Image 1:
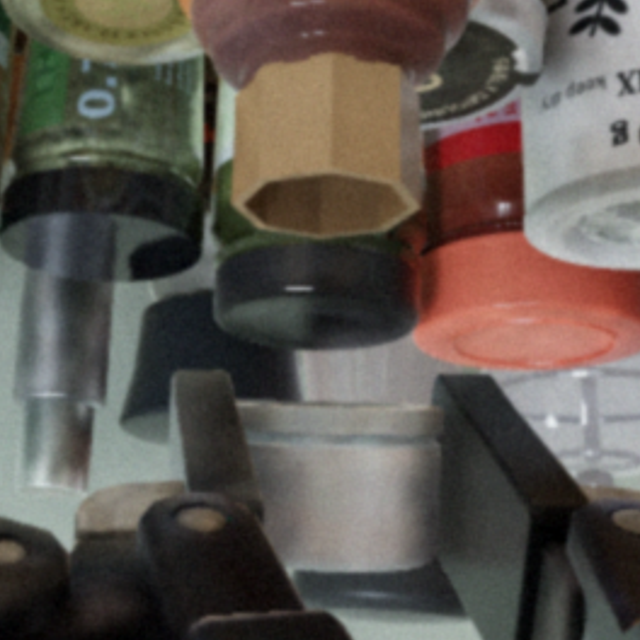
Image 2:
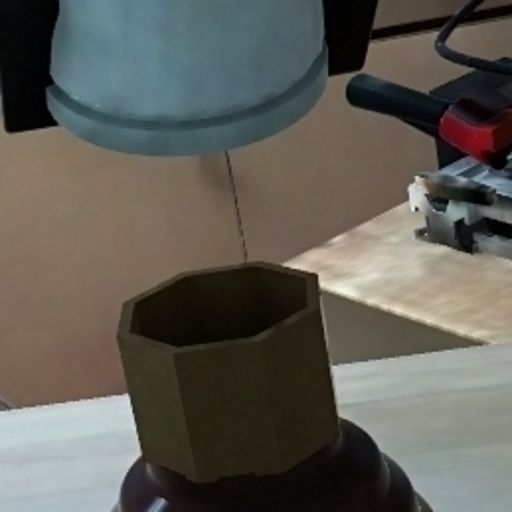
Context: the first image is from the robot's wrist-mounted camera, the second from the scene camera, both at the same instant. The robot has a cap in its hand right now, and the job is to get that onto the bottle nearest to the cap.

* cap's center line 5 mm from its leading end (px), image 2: (182, 40)
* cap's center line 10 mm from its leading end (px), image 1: (323, 482)

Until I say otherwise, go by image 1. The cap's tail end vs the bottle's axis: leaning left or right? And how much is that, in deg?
0°
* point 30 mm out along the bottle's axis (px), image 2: (172, 50)
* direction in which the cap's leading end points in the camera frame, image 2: [0.10, 0.78, 0.62]
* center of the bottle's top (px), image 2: (219, 305)
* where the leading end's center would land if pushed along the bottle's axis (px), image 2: (226, 309)
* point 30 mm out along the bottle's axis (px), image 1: (322, 426)
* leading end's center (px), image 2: (185, 83)
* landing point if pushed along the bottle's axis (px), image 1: (326, 211)

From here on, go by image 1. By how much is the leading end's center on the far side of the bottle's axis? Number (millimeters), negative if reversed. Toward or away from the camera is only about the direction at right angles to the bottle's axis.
1.8

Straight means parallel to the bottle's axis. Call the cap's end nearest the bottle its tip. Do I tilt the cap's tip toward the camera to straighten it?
No.
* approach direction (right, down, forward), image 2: [0.20, 0.89, 0.40]
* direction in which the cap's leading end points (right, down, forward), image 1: [0.02, -1.00, 0.07]
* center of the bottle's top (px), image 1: (325, 206)
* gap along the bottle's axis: 26.6 mm
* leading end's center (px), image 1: (323, 403)

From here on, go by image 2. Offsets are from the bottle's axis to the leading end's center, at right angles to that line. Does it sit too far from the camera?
No.
